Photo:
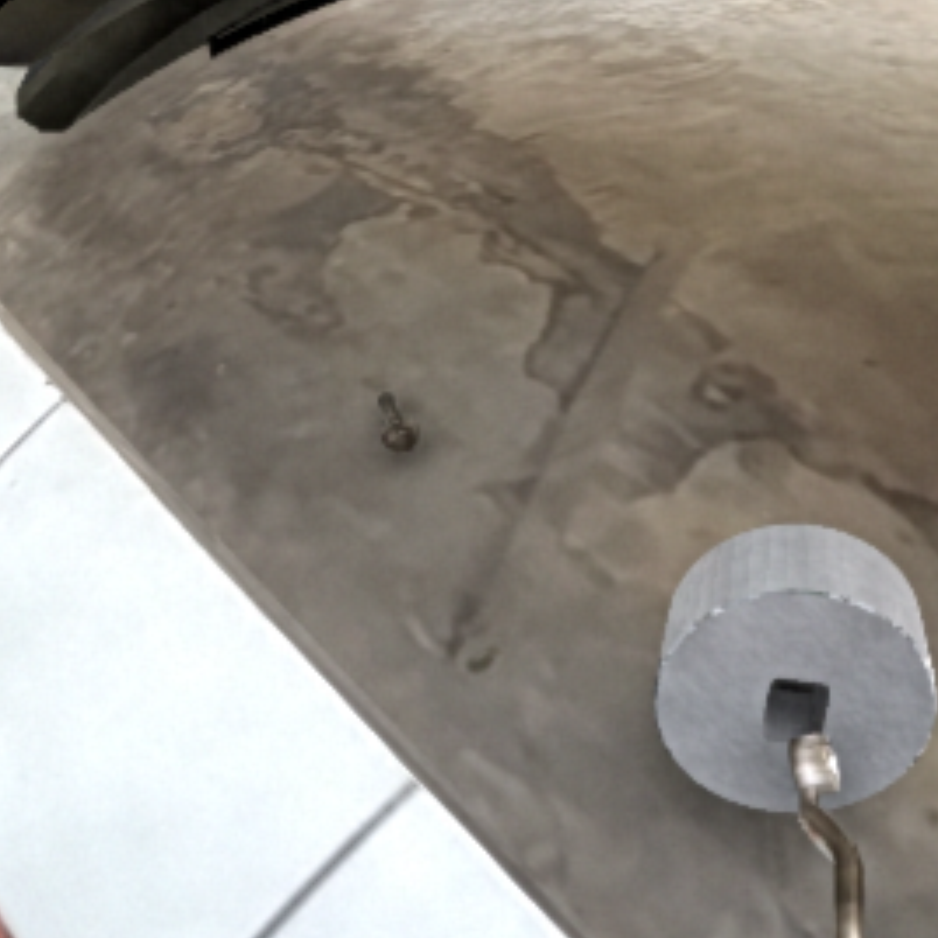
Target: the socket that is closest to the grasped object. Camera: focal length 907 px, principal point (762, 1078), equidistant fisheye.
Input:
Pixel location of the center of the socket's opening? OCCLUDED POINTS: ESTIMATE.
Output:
(795, 712)
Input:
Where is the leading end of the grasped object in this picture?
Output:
(811, 740)
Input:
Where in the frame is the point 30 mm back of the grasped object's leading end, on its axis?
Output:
(814, 887)
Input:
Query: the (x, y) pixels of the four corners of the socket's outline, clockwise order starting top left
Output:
(769, 677), (832, 685), (818, 746), (759, 739)
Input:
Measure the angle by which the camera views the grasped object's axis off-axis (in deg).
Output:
54.2°
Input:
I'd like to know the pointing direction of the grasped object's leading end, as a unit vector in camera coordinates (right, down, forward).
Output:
[0.01, -0.97, 0.25]
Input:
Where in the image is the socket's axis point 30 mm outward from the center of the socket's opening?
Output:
(796, 821)
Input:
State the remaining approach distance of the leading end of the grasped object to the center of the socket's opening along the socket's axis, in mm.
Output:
9 mm
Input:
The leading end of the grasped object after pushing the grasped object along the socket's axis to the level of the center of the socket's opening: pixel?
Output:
(810, 711)
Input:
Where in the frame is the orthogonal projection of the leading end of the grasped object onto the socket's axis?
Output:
(795, 741)
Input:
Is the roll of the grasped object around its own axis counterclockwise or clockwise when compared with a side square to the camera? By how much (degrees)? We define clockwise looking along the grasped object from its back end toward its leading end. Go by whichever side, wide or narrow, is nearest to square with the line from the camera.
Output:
Counterclockwise, 12.5°
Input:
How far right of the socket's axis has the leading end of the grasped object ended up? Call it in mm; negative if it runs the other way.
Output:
3
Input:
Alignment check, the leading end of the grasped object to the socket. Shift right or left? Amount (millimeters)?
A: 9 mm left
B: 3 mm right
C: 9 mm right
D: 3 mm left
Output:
D
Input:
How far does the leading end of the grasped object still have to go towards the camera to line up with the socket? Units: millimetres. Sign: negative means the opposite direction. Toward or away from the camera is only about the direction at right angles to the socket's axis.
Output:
0
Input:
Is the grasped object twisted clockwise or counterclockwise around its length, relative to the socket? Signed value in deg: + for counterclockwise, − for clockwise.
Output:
23.1
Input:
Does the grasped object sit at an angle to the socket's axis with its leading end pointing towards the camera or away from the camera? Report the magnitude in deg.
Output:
Towards, 15.8°
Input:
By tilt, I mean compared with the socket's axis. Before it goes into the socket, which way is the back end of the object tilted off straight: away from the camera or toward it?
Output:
The back end is tilted 15.8° away from the camera.
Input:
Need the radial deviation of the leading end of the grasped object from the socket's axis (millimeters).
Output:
3 mm
